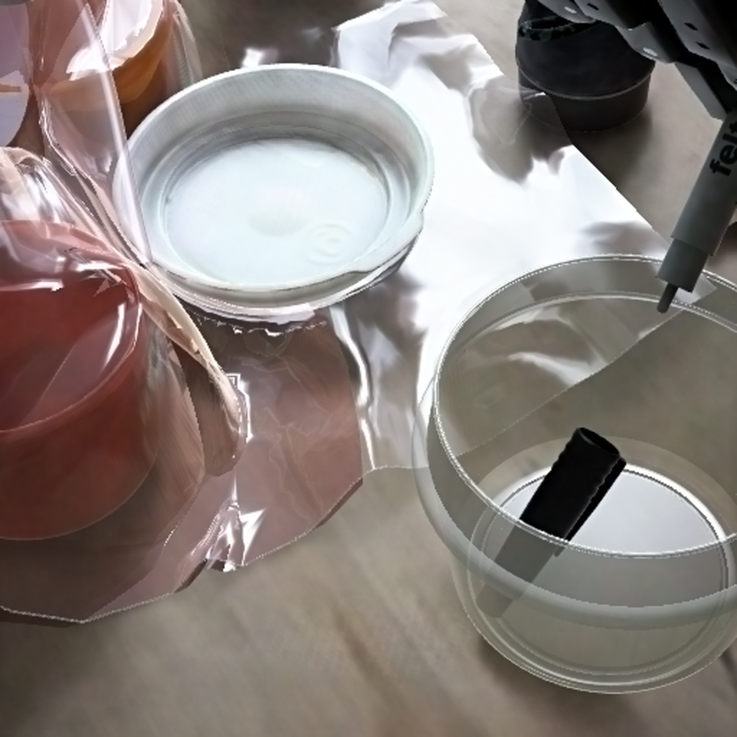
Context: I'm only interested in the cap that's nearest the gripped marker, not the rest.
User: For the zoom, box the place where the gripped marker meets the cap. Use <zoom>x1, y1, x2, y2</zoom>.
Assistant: <zoom>407, 180, 737, 510</zoom>
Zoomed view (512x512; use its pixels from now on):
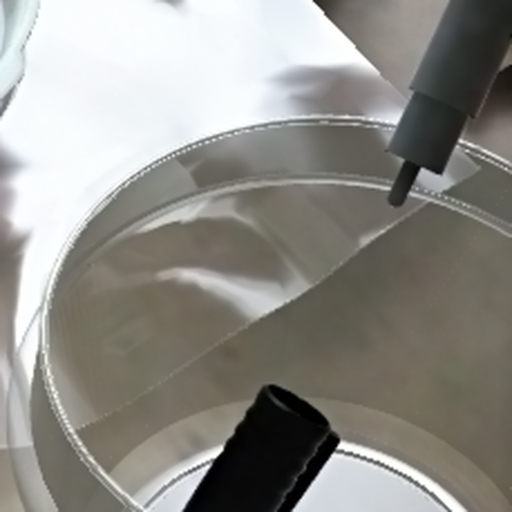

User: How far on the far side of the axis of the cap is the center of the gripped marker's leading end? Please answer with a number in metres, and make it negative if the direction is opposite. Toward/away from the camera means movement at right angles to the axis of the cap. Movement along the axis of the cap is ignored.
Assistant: -0.005

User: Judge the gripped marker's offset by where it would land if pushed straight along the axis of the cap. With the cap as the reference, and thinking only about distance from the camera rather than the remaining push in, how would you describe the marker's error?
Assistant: Closer to the camera than the target

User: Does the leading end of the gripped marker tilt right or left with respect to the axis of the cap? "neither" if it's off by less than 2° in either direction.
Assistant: right

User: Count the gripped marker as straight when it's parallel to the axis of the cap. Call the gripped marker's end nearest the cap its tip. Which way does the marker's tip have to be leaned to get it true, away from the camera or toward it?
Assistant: Away

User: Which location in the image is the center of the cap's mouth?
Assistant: (298, 405)

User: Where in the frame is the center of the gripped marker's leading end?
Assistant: (392, 207)

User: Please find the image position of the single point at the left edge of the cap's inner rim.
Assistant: (268, 386)

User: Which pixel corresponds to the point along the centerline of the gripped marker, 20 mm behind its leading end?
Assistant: (450, 84)

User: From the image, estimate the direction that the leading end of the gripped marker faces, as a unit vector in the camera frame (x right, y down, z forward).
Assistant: [-0.41, 0.90, 0.11]

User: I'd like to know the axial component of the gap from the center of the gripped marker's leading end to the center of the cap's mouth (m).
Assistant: 0.034

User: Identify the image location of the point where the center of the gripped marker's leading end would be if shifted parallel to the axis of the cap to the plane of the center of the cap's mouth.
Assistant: (268, 394)

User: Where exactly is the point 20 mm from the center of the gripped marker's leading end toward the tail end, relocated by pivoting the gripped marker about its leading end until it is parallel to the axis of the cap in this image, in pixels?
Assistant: (467, 93)
